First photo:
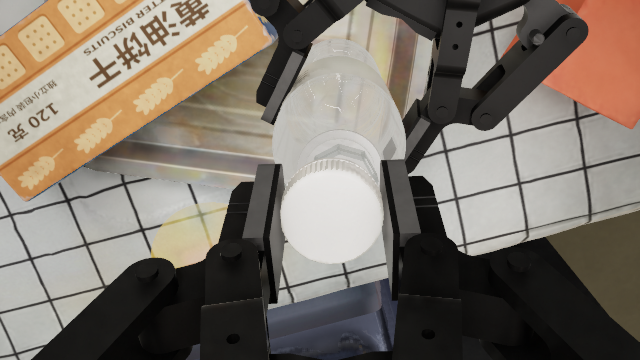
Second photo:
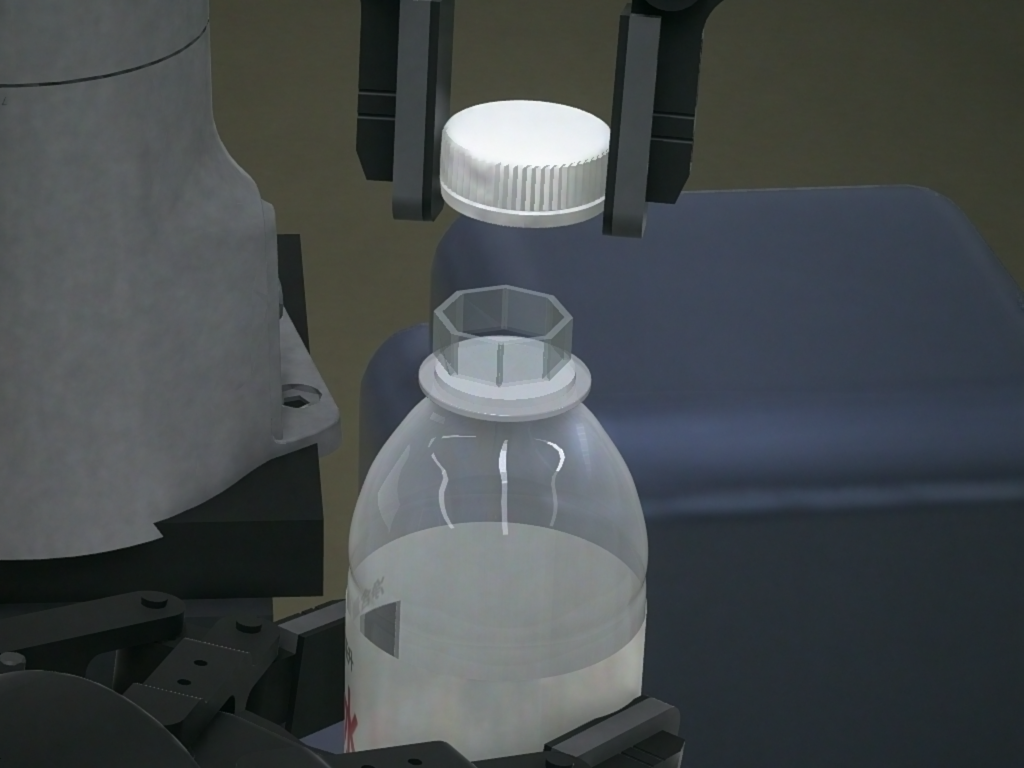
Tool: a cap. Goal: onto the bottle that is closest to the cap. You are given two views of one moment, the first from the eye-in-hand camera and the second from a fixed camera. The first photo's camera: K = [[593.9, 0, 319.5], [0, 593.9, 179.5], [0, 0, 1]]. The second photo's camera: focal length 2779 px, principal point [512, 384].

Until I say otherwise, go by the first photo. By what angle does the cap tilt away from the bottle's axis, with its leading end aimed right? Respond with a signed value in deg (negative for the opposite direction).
0

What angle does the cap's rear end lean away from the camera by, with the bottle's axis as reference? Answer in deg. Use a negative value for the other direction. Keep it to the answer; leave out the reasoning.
1

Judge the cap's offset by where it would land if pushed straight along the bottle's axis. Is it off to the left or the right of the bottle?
left

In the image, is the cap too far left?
Yes

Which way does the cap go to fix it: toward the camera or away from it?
Away from the camera, 3 mm.
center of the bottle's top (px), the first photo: [342, 184]
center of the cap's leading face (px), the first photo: [332, 203]
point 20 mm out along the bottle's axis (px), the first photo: [343, 205]
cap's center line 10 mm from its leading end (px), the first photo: [331, 216]
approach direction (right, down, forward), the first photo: [0.02, -0.32, 0.95]
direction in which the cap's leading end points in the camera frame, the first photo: [0.03, -0.34, 0.94]
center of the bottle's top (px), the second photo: [502, 314]
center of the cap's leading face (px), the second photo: [525, 194]
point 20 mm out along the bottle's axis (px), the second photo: [506, 210]
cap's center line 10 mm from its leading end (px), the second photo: [528, 140]
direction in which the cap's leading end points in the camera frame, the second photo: [-0.05, 0.89, 0.45]
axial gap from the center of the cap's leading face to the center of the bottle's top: 24 mm
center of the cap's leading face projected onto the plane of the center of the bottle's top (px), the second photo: [520, 322]
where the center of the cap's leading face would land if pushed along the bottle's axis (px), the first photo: [332, 177]

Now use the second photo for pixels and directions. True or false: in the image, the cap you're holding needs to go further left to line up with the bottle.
True

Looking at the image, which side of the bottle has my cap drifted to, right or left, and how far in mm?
Right, 3 mm
